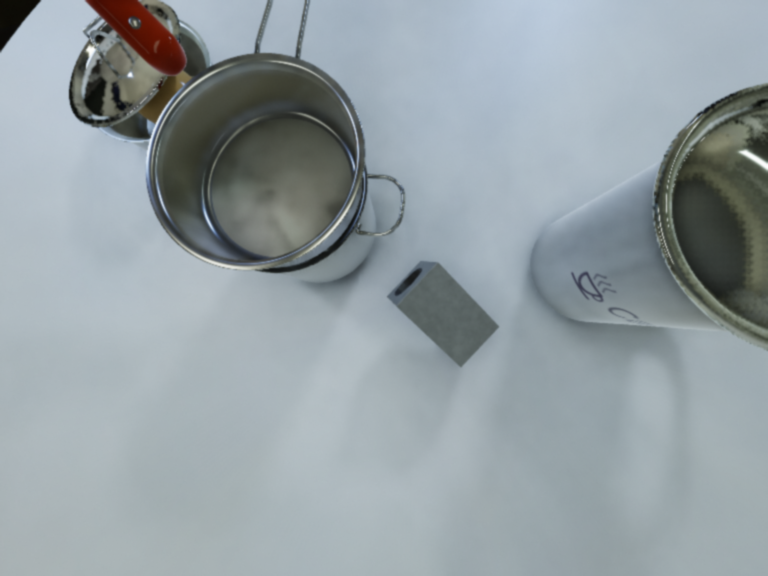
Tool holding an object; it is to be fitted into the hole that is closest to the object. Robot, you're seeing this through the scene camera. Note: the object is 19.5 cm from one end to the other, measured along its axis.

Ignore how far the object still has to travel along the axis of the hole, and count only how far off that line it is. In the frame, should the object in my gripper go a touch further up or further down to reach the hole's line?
up
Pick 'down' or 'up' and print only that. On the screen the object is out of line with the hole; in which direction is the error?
down
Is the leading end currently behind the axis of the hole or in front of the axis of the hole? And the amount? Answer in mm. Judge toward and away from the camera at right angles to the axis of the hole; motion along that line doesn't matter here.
Can't tell exactly from this view: somewhere between 1 mm in front and 9 mm behind. A closer look or another angle would help.
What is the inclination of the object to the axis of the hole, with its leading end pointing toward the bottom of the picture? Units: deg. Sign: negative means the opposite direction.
0
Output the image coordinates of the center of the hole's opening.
(408, 281)
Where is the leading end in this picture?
(179, 68)
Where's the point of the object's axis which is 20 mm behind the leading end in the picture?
(141, 30)
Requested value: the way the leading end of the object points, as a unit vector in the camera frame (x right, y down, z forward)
[0.71, 0.68, 0.20]
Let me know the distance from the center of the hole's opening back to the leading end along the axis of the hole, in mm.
153 mm
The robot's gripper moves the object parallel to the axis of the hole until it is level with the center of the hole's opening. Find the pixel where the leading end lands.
(402, 286)
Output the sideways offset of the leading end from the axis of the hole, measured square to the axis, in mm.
5 mm
